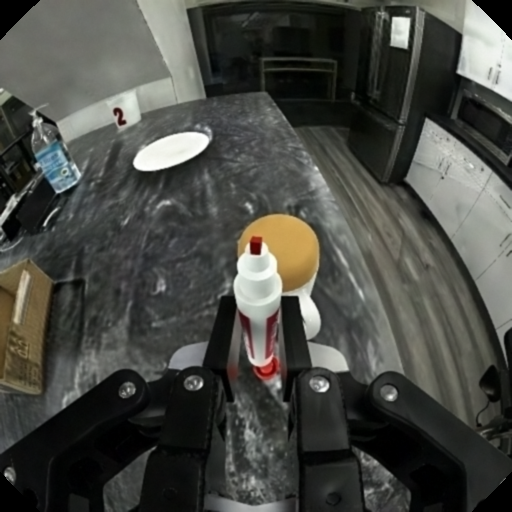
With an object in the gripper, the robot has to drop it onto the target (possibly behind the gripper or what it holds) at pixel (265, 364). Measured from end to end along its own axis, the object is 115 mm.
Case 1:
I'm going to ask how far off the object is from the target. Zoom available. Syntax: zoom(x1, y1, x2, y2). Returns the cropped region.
zoom(210, 300, 310, 400)
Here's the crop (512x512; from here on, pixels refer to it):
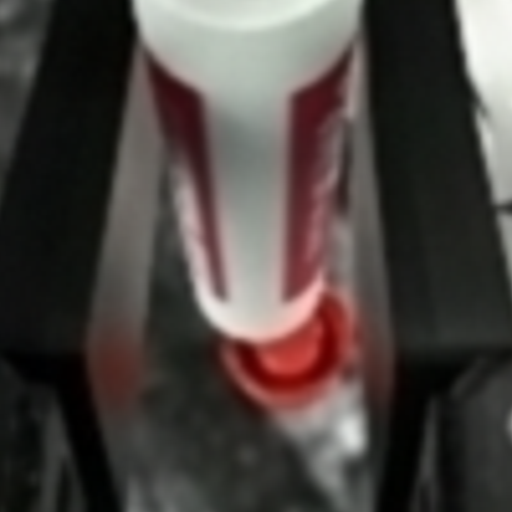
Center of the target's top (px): (285, 329)
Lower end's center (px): (258, 282)
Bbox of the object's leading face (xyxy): [195, 225, 320, 342]
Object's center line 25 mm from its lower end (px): (256, 228)
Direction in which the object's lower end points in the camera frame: [0.03, 0.64, 0.77]
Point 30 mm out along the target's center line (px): (279, 284)
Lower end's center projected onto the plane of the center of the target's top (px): (258, 286)
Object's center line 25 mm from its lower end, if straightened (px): (248, 238)
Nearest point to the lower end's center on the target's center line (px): (284, 326)

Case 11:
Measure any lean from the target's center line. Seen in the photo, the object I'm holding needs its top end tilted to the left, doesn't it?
Yes

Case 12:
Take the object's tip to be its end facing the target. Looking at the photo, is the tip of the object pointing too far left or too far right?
It's pointing too far left.

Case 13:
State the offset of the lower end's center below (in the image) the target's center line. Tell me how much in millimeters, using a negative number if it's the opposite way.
-6.3

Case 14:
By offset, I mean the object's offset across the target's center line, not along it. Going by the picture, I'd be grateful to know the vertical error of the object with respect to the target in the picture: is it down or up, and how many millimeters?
Up, 6.3 mm

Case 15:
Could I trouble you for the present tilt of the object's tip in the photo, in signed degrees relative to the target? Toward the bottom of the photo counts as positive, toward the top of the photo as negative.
+2.9°

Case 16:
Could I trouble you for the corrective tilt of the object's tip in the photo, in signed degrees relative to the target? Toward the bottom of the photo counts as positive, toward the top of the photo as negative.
-2.9°
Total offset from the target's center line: 7.2 mm
